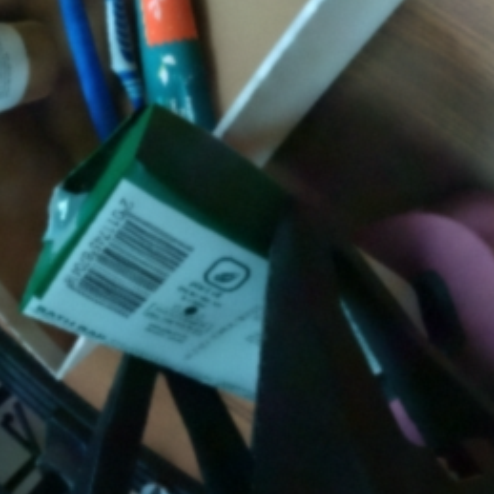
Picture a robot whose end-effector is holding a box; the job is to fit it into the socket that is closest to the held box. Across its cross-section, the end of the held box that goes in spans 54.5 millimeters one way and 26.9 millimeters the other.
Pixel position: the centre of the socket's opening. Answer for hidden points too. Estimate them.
(366, 360)
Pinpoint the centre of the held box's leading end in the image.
(347, 353)
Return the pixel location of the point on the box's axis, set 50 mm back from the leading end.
(209, 283)
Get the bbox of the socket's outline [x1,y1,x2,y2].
[301, 284, 451, 425]
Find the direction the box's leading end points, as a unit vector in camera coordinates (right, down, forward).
[0.71, 0.48, 0.51]
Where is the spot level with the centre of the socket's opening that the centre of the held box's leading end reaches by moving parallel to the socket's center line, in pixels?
(358, 357)
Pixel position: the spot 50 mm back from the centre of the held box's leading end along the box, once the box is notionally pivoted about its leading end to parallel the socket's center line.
(201, 296)
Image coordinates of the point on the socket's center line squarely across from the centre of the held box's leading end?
(355, 356)
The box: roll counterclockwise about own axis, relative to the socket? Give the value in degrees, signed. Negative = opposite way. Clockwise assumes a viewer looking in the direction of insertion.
0
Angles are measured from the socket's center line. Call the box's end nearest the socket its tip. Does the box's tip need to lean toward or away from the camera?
It needs to lean toward the camera.
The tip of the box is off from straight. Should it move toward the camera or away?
toward
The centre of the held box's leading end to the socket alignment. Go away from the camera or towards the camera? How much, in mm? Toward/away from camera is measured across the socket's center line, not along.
Towards, 3.7 mm
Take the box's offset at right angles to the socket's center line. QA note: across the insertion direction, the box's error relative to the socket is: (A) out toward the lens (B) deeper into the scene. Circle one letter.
B
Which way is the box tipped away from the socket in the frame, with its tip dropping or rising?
dropping
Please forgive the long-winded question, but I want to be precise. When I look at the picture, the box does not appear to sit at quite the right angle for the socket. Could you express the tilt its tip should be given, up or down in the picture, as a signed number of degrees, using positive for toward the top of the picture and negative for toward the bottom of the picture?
+4°
